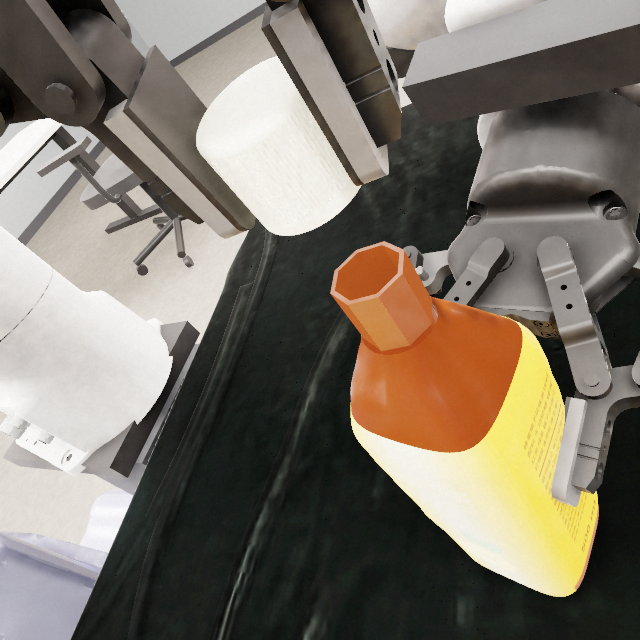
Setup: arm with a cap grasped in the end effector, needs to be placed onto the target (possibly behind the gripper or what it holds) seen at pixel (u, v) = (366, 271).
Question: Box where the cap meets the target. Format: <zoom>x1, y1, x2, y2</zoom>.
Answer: <zoom>160, 10, 550, 400</zoom>
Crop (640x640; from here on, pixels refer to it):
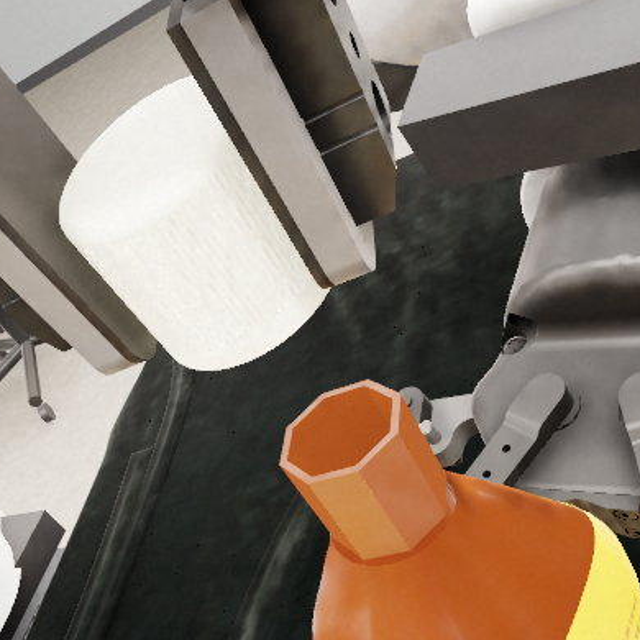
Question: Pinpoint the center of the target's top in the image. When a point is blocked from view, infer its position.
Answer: x=339, y=429
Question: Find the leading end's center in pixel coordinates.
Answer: x=248, y=291
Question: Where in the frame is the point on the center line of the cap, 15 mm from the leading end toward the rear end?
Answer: x=191, y=212
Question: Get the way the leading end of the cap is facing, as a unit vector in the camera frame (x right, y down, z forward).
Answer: [0.49, 0.50, 0.71]
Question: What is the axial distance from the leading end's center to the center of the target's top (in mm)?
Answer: 30.2
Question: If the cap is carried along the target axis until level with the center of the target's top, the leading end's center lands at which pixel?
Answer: x=338, y=430
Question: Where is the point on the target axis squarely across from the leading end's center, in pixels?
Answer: x=249, y=290
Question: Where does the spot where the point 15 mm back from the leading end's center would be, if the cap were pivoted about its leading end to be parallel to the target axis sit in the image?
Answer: x=192, y=204
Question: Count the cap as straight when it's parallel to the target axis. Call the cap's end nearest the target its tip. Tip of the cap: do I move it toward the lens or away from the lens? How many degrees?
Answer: Toward the lens, 8°
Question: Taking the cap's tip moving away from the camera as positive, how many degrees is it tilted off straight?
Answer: 8°
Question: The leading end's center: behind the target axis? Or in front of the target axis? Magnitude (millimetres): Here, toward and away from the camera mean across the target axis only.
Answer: 0.1 mm in front
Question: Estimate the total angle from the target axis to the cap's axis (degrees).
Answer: 8
